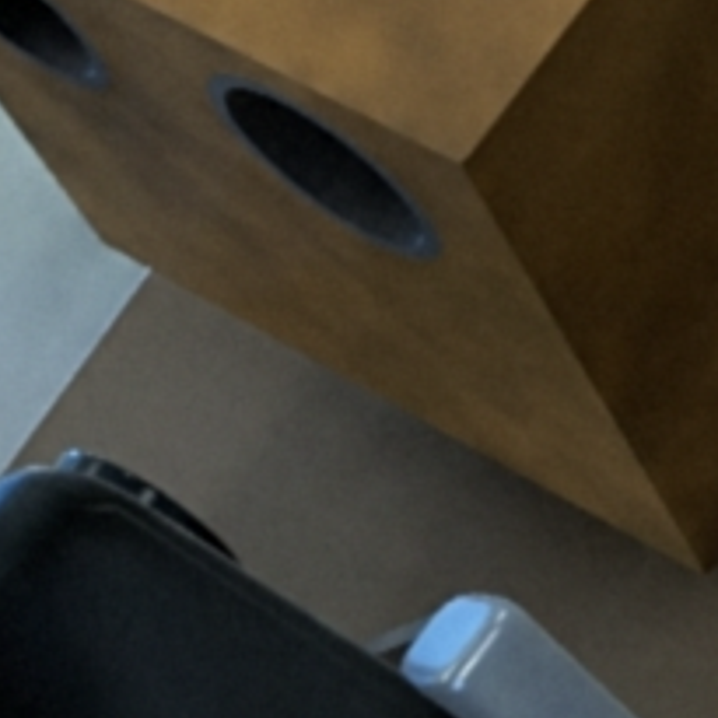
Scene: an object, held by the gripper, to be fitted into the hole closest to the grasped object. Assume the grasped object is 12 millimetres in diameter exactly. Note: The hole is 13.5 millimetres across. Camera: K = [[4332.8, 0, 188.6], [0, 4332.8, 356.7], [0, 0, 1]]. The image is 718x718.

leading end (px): (158, 519)
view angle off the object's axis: 77 degrees
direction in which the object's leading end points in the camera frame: [0.57, -0.78, 0.27]
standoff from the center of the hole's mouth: 22.0 mm
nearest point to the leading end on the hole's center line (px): (79, 483)
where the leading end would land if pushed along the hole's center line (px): (407, 194)
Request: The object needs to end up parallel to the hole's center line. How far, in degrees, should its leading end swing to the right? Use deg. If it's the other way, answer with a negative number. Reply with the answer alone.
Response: 1
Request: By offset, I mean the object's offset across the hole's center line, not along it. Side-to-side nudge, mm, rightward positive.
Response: -4.5 mm
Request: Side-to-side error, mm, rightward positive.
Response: 4.5 mm
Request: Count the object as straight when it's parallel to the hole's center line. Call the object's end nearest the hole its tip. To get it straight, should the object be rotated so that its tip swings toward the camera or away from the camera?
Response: Toward the camera
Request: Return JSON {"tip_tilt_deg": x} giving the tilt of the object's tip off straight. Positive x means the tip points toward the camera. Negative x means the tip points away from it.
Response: {"tip_tilt_deg": -4}
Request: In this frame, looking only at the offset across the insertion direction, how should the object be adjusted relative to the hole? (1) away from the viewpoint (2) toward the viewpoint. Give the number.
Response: 1
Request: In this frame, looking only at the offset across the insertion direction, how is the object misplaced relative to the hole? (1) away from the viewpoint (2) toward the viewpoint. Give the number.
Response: 2
